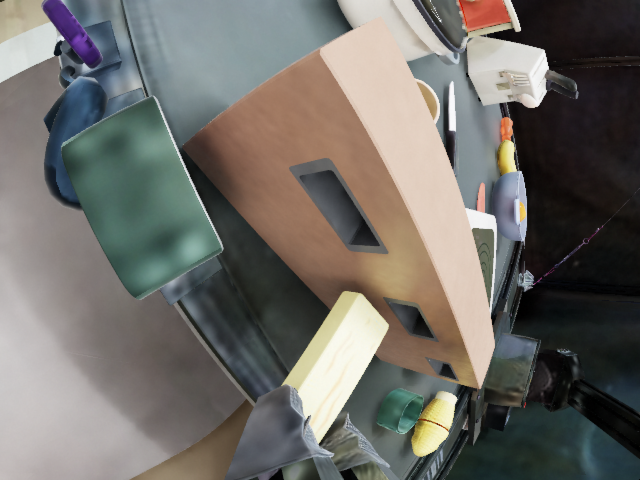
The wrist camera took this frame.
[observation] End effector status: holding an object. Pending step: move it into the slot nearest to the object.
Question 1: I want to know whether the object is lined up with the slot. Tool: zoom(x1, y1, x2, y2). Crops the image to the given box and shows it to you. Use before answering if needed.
zoom(190, 170, 450, 430)
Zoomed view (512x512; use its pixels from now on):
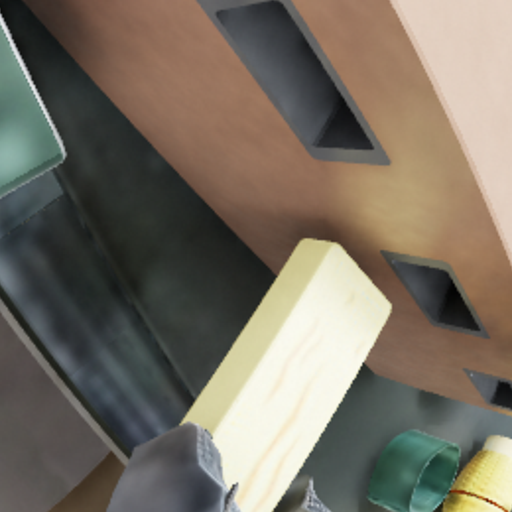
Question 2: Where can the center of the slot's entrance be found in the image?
x=439, y=298
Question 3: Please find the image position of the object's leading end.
x=350, y=272
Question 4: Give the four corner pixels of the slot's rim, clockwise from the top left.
x=390, y=259, x=446, y=270, x=481, y=332, x=433, y=320
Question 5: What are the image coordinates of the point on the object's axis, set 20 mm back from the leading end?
x=302, y=354
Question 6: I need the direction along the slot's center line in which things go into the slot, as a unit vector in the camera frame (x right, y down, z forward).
[0.50, -0.75, 0.44]
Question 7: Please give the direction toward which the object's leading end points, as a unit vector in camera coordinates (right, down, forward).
[0.53, -0.73, 0.43]
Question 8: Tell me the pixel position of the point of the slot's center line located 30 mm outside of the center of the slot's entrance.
x=380, y=421
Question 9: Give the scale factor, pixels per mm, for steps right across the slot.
4.4
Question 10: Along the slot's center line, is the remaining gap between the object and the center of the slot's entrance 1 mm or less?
no
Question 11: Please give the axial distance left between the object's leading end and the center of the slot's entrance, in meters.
0.006
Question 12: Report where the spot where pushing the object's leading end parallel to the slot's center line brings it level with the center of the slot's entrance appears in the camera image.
x=362, y=248
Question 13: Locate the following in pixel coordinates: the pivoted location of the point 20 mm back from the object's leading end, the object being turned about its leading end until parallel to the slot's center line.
x=305, y=355
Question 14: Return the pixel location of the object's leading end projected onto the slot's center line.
x=429, y=321
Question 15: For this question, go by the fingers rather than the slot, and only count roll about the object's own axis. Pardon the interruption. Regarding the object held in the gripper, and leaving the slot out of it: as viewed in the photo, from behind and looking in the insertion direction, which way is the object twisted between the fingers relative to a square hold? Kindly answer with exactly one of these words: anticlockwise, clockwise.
anticlockwise
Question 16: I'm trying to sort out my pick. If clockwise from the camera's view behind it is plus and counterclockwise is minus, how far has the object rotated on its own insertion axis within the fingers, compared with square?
-7.9°
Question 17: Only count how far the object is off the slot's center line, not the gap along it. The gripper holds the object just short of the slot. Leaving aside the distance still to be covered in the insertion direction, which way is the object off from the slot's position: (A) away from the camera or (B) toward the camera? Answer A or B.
B
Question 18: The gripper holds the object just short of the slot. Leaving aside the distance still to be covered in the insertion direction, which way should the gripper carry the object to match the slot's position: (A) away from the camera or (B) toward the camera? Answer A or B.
A
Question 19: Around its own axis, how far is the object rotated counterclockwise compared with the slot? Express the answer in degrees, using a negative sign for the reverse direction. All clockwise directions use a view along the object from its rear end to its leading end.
+6.3
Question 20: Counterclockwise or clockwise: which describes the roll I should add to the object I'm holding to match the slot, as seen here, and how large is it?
Clockwise, 6.3°.
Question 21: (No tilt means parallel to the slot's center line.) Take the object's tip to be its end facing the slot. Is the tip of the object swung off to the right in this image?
Yes.
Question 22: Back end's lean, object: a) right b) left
b
